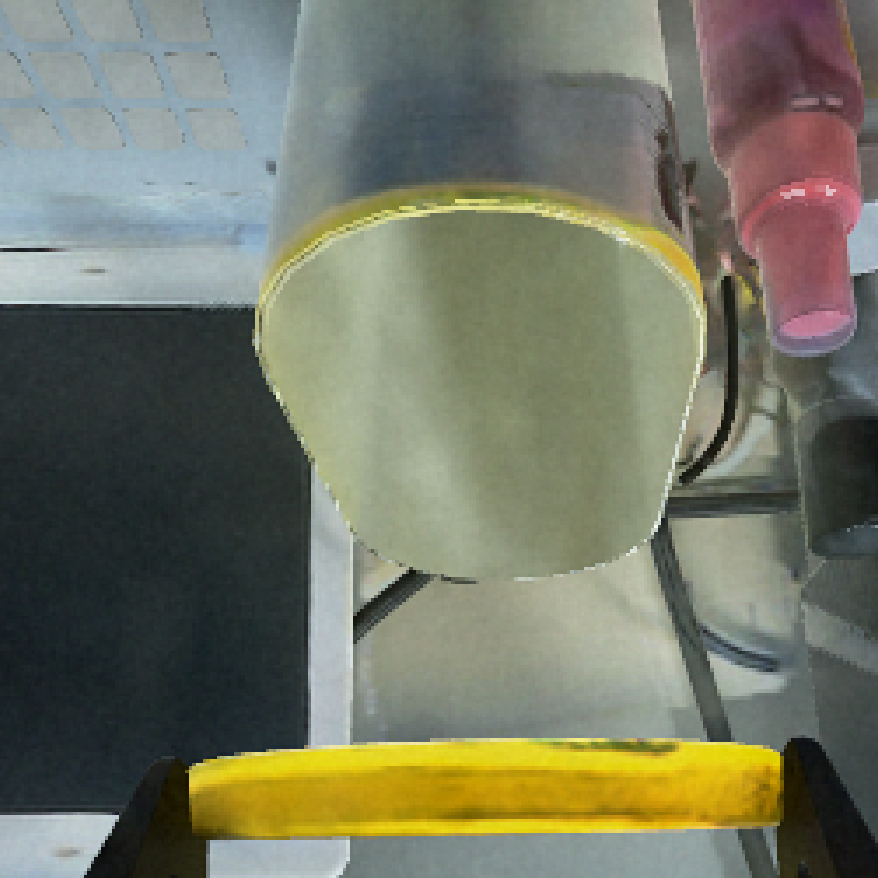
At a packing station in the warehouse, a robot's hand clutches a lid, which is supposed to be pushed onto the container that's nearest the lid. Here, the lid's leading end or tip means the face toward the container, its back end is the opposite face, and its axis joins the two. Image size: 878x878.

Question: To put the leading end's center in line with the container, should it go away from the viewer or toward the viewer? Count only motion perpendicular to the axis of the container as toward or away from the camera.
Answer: Away
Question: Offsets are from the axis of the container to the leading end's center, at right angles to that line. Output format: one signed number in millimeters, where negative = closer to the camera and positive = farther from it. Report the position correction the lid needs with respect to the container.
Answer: 5
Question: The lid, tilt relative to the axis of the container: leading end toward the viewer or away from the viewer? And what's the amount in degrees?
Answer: Toward, 4°
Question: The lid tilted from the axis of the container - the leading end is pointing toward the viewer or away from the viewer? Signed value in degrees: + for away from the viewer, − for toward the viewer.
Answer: -4
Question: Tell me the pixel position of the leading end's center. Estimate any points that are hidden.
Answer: (501, 774)
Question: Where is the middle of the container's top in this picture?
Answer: (495, 461)
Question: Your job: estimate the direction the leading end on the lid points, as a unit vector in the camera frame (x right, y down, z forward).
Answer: [-0.02, -0.97, 0.26]
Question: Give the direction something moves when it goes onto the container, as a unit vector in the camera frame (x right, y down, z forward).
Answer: [-0.01, -0.95, 0.32]
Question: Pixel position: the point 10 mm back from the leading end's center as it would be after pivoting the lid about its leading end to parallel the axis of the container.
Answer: (502, 827)
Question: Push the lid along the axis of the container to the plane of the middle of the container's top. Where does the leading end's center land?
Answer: (497, 452)
